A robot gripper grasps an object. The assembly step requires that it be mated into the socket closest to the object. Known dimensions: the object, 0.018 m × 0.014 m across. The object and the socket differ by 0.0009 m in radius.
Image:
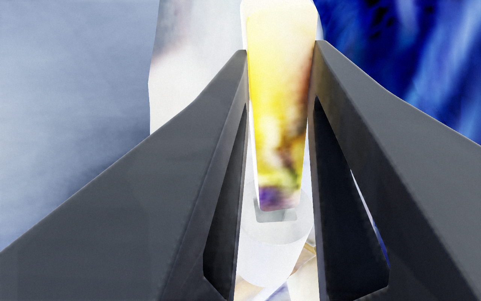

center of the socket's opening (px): [274, 207]
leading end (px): [276, 198]
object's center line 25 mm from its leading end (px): [276, 161]
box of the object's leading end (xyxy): [256, 184, 297, 213]
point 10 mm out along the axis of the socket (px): [277, 195]
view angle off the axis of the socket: 34 deg
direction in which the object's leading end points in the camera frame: [0.09, 0.71, 0.70]
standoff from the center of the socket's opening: 11 mm
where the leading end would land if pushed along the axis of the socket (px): [273, 211]
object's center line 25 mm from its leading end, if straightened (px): [285, 161]
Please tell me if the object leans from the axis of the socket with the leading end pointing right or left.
right
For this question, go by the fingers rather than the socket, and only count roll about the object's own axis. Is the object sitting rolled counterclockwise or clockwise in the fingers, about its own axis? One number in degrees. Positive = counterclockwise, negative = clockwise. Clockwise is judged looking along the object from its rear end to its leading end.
11
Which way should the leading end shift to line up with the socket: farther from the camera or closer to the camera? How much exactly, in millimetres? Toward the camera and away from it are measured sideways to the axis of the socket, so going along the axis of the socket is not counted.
2 mm farther
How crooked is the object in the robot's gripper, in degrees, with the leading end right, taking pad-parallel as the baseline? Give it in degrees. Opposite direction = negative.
2
